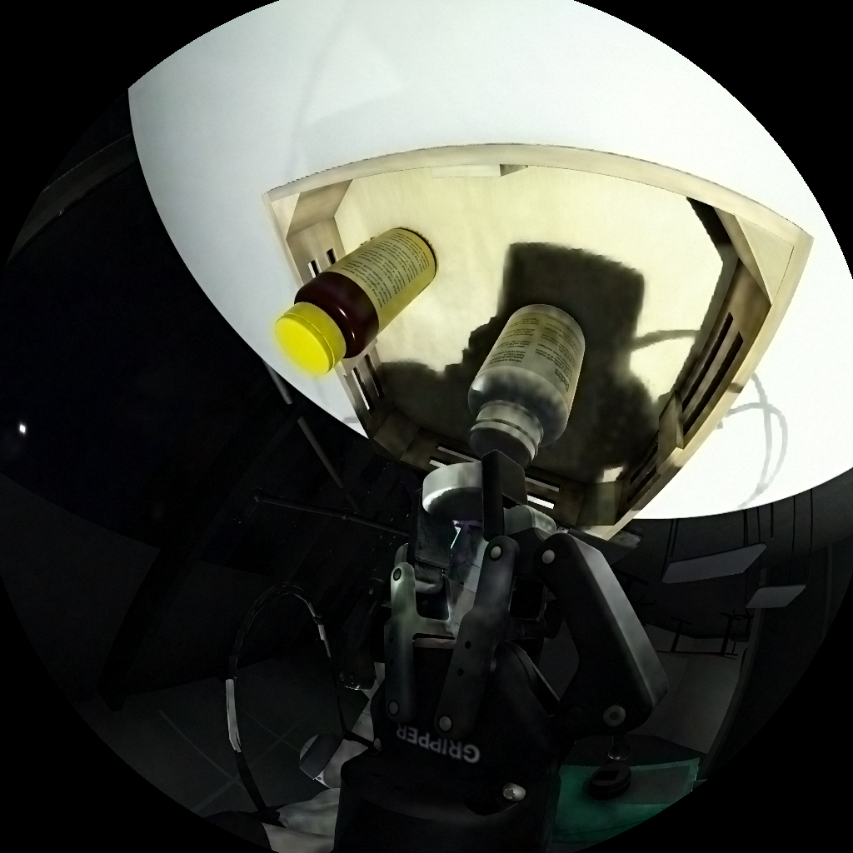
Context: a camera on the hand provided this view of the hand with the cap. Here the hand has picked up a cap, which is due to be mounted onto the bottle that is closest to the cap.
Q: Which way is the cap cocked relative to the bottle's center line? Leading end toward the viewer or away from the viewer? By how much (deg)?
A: 5° away
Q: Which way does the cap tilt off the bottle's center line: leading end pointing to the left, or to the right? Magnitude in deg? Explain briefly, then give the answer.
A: Leading end at (466,484)
10 mm back along its center line: (467,504)
If it were straight, that would be at (457,502)
The difference has a component of 9.7 px to the right
At about 2.22 px/mm, that's 9.7 / 2.22 = 4.4 mm
Its back end leans asin(4.4 / 10) = 26° that way, so its leading end points to the left
Answer: 26° left
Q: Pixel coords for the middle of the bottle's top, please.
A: (498,450)
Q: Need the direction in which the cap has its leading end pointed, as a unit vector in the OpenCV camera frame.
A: [0.03, -0.80, 0.60]
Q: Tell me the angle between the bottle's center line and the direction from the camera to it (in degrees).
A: 59
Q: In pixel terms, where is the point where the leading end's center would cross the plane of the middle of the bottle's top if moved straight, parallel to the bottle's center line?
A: (486,444)
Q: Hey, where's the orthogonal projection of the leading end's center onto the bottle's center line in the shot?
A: (480,490)
